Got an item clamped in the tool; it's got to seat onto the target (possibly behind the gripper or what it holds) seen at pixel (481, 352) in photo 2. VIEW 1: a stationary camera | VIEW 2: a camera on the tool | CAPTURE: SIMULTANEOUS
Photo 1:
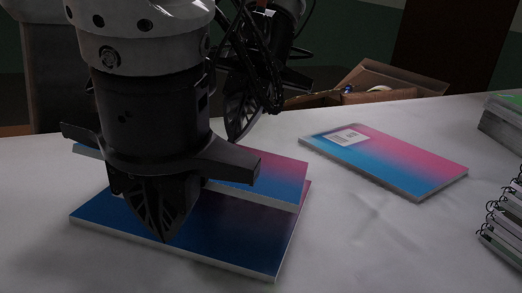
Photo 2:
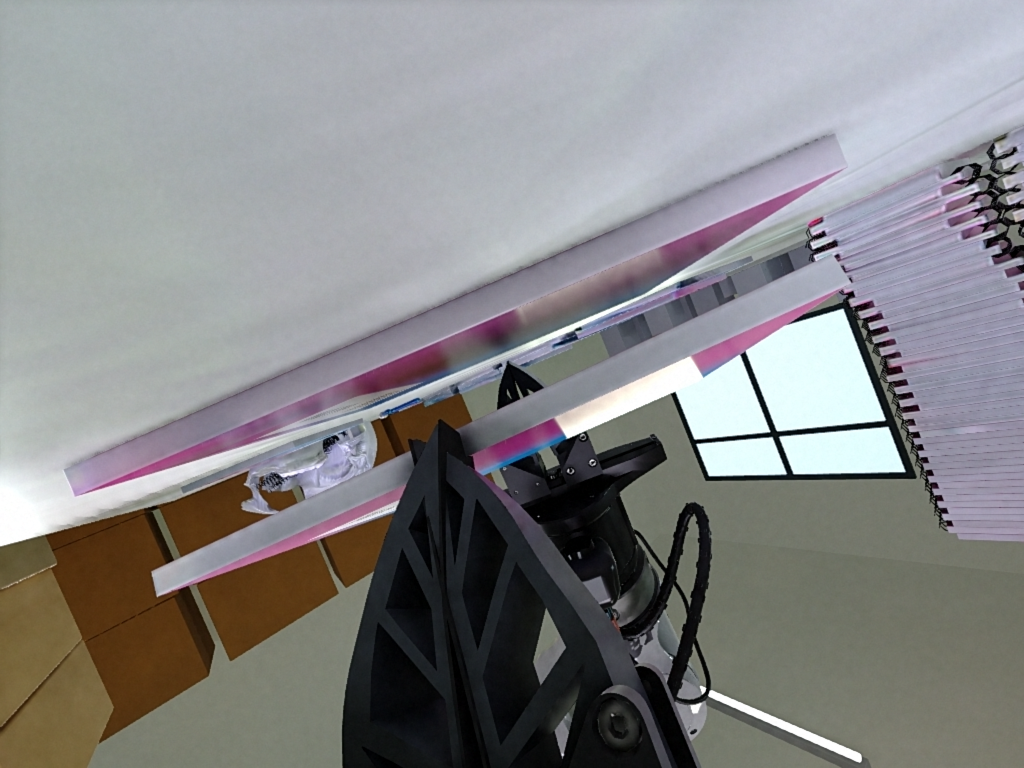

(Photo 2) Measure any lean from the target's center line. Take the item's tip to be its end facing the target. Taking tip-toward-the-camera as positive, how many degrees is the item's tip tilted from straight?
-14 degrees
